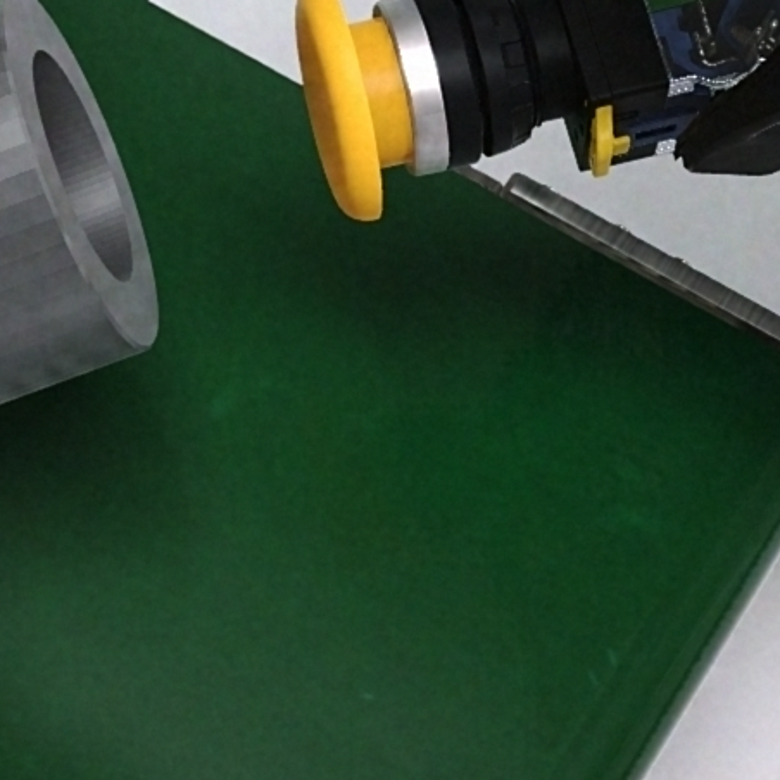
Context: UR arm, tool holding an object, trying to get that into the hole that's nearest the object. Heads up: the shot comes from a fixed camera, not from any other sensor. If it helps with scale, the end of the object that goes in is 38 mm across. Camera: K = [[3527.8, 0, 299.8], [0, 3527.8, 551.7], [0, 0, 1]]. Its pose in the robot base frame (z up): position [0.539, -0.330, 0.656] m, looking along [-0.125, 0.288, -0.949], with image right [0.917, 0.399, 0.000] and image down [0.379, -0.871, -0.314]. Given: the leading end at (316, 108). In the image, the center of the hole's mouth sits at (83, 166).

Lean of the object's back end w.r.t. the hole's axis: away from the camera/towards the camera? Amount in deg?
away, 14 deg
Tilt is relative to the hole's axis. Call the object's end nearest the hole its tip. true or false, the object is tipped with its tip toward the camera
true
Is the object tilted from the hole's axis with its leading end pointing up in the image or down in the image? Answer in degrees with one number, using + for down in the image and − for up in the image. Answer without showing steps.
-7
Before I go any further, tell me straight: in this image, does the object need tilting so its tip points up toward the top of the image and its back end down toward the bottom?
No
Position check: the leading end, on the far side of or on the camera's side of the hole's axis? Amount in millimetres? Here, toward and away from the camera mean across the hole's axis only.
far side, 1 mm
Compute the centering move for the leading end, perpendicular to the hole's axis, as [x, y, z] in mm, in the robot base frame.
[-2.7, 2.1, 2.8]
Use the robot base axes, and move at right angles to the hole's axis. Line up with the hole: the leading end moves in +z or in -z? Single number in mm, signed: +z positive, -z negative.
3
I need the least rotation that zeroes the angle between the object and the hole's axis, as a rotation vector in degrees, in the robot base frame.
[10, -12, 1]
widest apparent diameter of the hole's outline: 248 px
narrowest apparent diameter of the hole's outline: 50 px
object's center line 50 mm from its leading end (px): (625, 35)
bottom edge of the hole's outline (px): (127, 282)
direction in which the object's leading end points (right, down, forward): [-0.97, 0.24, -0.07]
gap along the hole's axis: 38 mm
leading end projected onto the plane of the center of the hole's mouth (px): (94, 191)
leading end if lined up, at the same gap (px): (305, 82)
